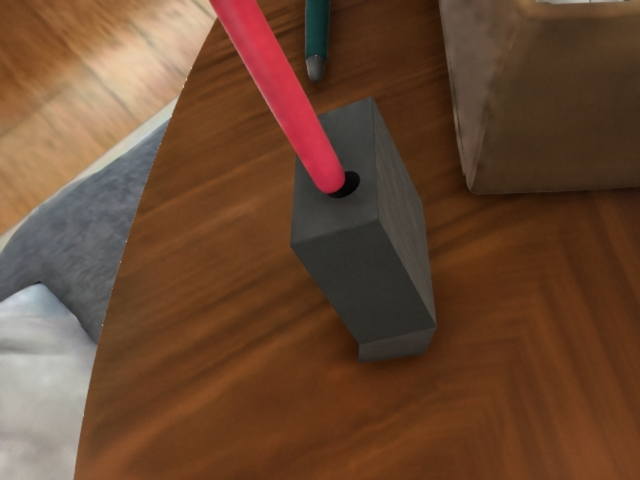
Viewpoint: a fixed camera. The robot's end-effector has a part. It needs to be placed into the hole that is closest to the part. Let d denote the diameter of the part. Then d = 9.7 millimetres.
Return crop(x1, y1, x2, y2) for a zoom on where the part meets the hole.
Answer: crop(230, 80, 390, 240)
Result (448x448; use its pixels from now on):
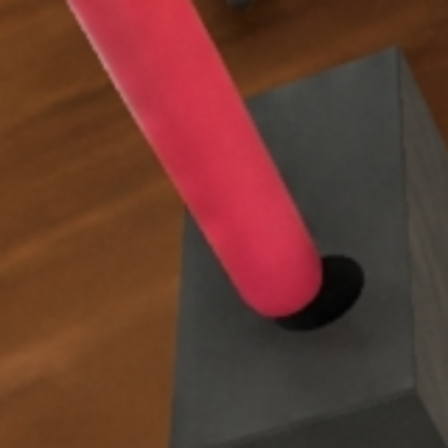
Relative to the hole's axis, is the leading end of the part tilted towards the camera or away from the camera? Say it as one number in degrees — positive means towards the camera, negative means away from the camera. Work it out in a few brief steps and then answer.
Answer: Leading end at (291, 295)
30 mm back along its center line: (166, 69)
If it were straight, that would be at (161, 71)
The difference has a component of 1.4 px towards the camera
At about 5.76 px/mm, that's 1.4 / 5.76 = 0.2 mm
Its tail end leans asin(0.2 / 30) = 0° that way
Answer: 0
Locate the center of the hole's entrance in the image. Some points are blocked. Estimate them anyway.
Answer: (316, 292)
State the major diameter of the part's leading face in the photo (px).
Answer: 78 px
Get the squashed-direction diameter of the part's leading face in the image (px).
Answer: 50 px
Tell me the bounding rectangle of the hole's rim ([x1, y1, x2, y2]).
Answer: [270, 255, 364, 331]
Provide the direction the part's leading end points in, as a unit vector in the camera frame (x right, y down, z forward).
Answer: [0.39, 0.63, 0.67]
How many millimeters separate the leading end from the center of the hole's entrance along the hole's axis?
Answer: 1.3 mm
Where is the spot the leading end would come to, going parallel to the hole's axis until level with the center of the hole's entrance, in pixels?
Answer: (295, 303)
